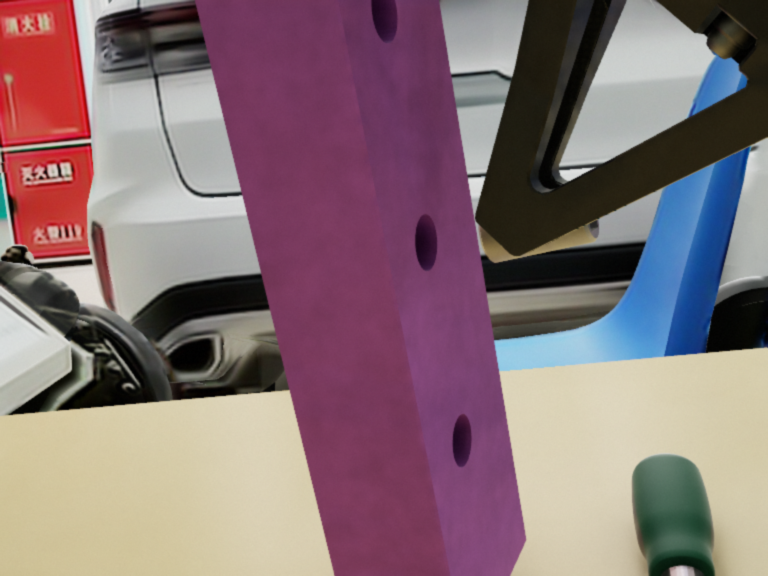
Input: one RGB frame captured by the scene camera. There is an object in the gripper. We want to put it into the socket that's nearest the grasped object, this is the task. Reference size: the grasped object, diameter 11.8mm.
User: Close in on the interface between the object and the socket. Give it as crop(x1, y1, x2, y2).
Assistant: crop(390, 150, 550, 310)
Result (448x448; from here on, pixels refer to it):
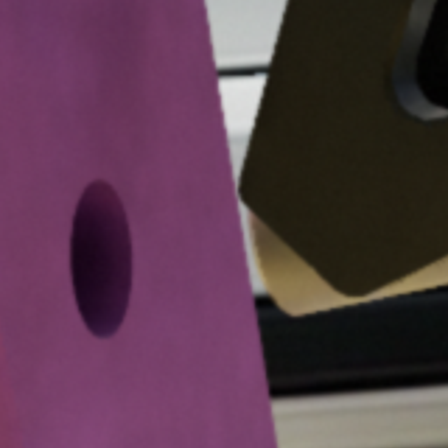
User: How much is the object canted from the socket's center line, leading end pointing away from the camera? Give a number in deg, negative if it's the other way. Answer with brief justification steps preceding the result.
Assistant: Leading end at (274, 244)
10 mm back along its center line: (392, 218)
If it were straight, that would be at (395, 240)
The difference has a component of 0.6 px closer to the camera
At about 3.81 px/mm, that's 0.6 / 3.81 = 0.2 mm
Its back end leans asin(0.2 / 10) = 1° that way, so its leading end points farther from the camera
So: 1
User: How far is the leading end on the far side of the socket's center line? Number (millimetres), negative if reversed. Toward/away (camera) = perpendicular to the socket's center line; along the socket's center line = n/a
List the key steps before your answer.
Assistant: Leading end at (274, 244), socket at (102, 259)
Gap along the axis ≈ 15.9 mm
Pushed straight in, it lands at (91, 251)
Its miss has a component of 10.2 px closer to the camera
Scale that way ≈ 4.7 px/mm
Offset = 10.2 / 4.7 = 2.2 mm
So: -2.2
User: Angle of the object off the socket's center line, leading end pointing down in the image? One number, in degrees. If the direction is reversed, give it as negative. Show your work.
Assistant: Leading end at (274, 244)
10 mm back along its center line: (392, 218)
If it were straight, that would be at (395, 240)
The difference has a component of 21.9 px up in the image
At about 12.73 px/mm, that's 21.9 / 12.73 = 1.7 mm
Its back end leans asin(1.7 / 10) = 10° that way, so its leading end points down in the image
So: 10
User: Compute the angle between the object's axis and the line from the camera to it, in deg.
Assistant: 70 deg
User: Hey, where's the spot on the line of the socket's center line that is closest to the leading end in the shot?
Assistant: (284, 253)
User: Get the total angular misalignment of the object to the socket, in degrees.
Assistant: 10 deg
